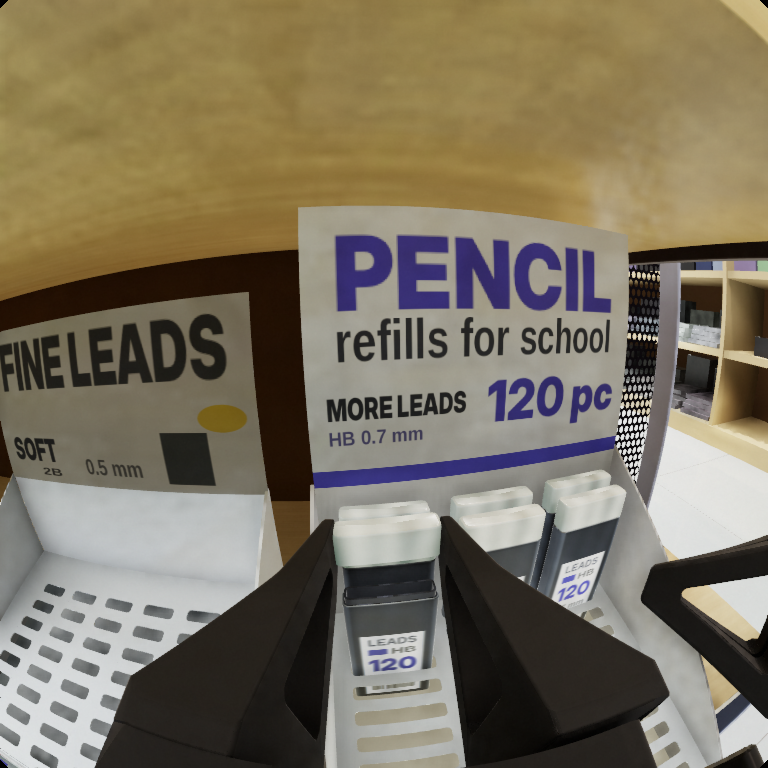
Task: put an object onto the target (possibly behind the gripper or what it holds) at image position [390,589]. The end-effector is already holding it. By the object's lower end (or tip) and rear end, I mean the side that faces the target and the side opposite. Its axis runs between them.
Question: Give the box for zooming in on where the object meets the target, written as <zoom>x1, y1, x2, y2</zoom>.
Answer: <zoom>290, 460, 480, 650</zoom>
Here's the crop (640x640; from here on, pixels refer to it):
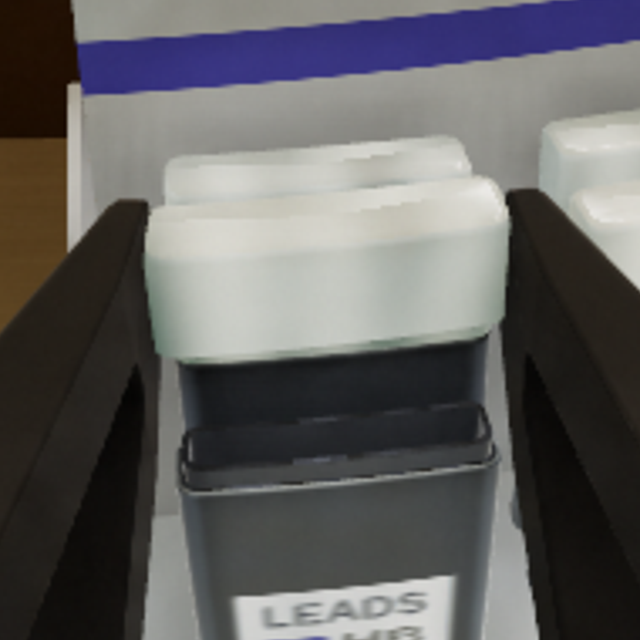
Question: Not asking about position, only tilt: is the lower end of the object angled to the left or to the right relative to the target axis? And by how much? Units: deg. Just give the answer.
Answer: 1° right
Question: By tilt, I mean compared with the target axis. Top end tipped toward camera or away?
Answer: toward
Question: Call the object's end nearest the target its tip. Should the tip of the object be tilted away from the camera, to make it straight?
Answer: No
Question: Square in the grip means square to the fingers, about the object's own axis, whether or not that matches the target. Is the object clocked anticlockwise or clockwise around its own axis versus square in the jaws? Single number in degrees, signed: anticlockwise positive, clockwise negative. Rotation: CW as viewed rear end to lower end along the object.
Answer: 6
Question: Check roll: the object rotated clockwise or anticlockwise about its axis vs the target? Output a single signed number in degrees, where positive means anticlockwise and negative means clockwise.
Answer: 1
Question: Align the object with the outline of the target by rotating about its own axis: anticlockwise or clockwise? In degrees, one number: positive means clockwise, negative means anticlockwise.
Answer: 1
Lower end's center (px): (329, 318)
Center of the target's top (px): (337, 437)
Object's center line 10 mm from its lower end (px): (326, 233)
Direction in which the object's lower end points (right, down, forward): [0.03, 0.97, 0.25]
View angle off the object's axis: 49°
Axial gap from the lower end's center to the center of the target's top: 16 mm
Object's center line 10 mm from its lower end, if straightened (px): (328, 231)
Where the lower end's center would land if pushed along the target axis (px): (331, 438)
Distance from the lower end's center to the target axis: 1 mm
